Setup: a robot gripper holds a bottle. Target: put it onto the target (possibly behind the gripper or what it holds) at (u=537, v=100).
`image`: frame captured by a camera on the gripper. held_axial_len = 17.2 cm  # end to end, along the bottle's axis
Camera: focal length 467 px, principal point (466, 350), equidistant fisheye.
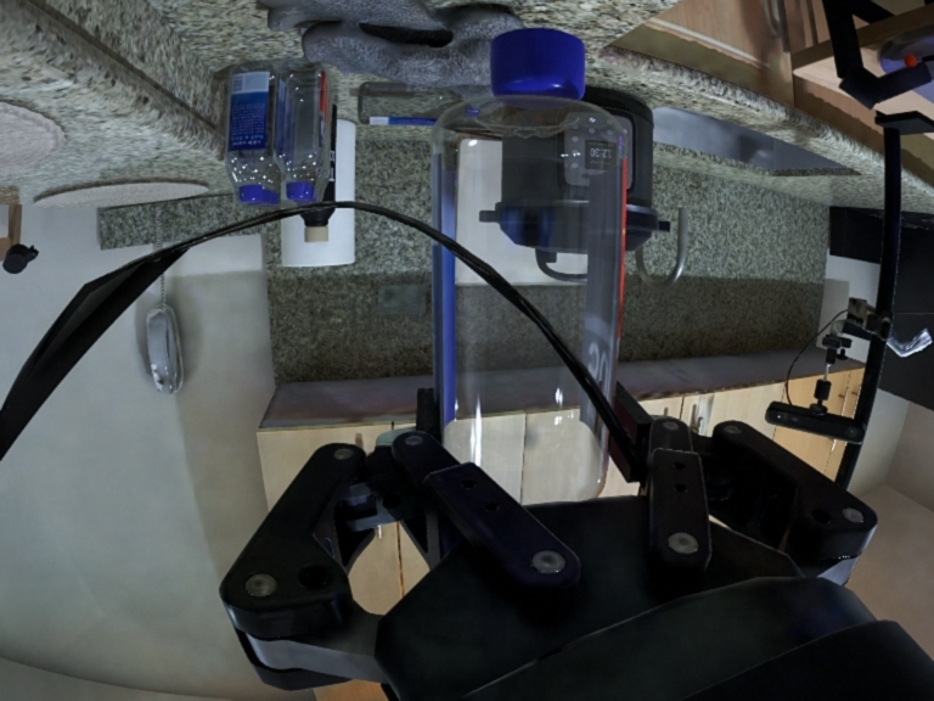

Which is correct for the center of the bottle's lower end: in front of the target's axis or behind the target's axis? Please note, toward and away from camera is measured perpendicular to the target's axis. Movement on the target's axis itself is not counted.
behind
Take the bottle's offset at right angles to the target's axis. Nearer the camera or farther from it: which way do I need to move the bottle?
Nearer the camera.
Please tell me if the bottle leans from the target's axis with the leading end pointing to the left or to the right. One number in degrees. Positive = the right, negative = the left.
-1
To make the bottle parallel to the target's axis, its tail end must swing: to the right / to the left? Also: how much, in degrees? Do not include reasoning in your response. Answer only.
left, 1°
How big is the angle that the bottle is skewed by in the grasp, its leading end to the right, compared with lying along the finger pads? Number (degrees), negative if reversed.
0
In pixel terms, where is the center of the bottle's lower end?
(526, 113)
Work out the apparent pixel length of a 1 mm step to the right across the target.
3.1
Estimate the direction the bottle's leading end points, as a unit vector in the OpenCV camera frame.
[0.00, -0.97, -0.25]
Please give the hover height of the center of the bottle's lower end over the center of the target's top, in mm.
3 mm
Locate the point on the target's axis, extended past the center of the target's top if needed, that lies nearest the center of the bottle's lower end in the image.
(537, 109)
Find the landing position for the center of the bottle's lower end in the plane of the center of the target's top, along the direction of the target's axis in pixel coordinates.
(526, 105)
